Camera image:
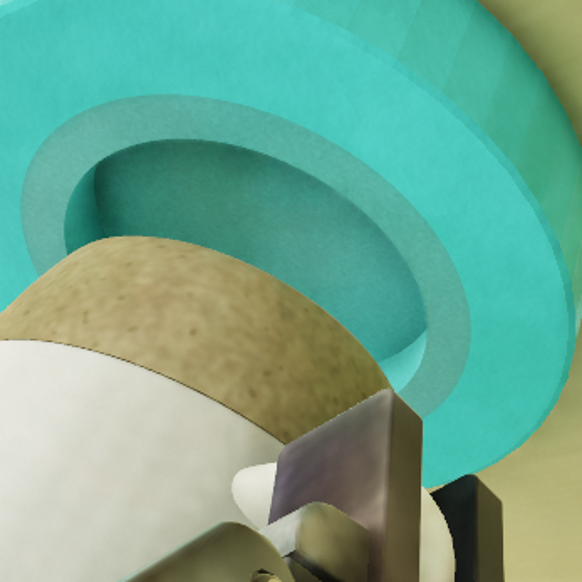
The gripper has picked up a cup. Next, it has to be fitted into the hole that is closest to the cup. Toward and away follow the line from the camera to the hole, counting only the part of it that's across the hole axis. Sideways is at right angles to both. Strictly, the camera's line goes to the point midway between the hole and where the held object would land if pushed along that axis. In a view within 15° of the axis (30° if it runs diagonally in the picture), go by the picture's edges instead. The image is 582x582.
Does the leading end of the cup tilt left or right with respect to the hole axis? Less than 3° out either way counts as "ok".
Right
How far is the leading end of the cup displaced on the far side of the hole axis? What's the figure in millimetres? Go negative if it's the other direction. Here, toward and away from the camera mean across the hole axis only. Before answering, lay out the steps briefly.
Leading end at (234, 364), hole at (245, 297)
Gap along the axis ≈ 27.4 mm
Pushed straight in, it lands at (275, 272)
Its miss has a component of 35.7 px to the near side
Scale that way ≈ 2.97 px/mm
Offset = 35.7 / 2.97 = 12.0 mm
Answer: -12.0
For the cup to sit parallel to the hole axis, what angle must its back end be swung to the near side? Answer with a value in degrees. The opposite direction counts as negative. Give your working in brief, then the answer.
Leading end at (234, 364)
30 mm back along its center line: (169, 485)
If it were straight, that would be at (183, 481)
The difference has a component of 11.3 px to the far side
At about 2.64 px/mm, that's 11.3 / 2.64 = 4.3 mm
Its back end leans asin(4.3 / 30) = 8° that way, so its leading end points to the near side
Answer: 8
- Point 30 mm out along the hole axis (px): (200, 397)
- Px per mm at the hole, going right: 4.6
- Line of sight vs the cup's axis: 61°
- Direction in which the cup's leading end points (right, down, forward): [0.34, -0.83, 0.44]
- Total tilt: 9°
